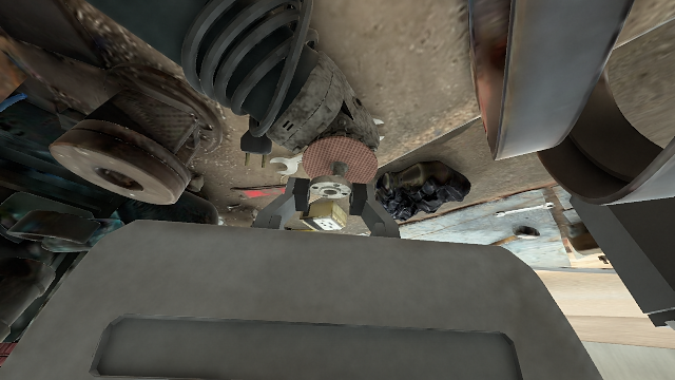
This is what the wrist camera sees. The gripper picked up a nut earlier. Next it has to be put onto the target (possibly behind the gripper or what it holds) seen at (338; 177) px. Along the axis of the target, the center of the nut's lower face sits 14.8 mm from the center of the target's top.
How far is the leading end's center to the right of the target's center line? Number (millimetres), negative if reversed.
-5
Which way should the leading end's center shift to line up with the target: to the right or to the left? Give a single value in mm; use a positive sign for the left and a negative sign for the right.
-5
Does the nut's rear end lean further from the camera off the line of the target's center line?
Yes
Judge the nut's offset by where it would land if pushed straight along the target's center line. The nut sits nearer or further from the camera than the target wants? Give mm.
Nearer, 10 mm.
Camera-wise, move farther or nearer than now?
Farther
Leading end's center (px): (330, 184)
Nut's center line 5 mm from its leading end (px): (330, 191)
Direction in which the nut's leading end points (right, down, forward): [0.06, -0.92, 0.39]
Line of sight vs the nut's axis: 66°
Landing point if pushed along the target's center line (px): (333, 169)
